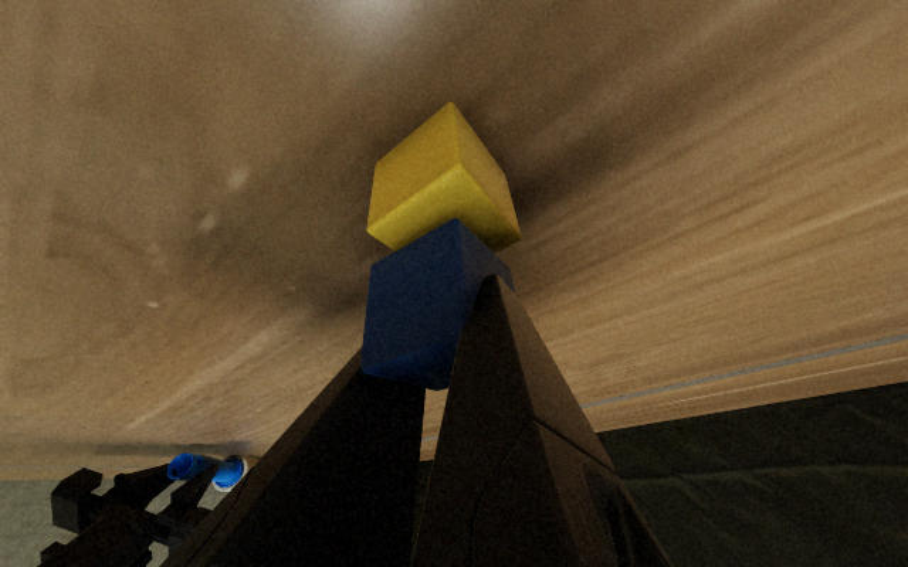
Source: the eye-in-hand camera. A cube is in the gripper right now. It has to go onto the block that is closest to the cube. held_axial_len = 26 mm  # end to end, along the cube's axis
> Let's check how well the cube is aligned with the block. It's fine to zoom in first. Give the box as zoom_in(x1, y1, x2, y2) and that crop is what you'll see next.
zoom_in(250, 120, 540, 410)
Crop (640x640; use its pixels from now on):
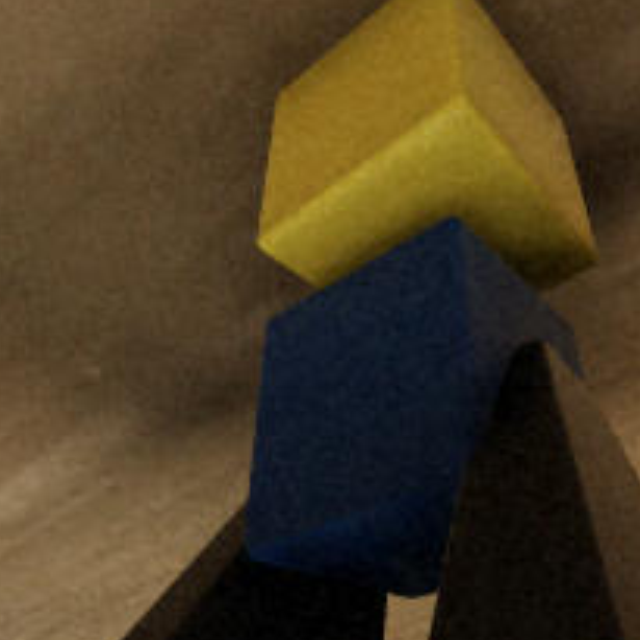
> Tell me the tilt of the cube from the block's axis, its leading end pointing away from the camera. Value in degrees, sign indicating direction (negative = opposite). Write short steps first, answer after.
Leading end at (424, 322)
20 mm back along its center line: (433, 493)
If it were straight, that would be at (434, 489)
The difference has a component of 4.3 px away from the camera
At about 4.37 px/mm, that's 4.3 / 4.37 = 1.0 mm
Its rear end leans asin(1.0 / 20) = 3° that way, so its leading end points towards the camera
Answer: -3
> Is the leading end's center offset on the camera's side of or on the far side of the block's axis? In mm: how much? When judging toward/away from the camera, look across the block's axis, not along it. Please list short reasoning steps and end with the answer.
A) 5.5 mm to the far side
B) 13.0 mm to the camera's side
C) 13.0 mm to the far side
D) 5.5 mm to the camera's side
Leading end at (424, 322), block at (435, 257)
Gap along the axis ≈ 4.4 mm
Pushed straight on, it lands at (422, 292)
Its miss has a component of 33.4 px away from the camera
Scale that way ≈ 6.09 px/mm
Offset = 33.4 / 6.09 = 5.5 mm
Answer: A
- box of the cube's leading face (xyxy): [262, 208, 576, 399]
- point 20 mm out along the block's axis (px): (447, 418)
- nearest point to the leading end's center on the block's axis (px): (437, 288)
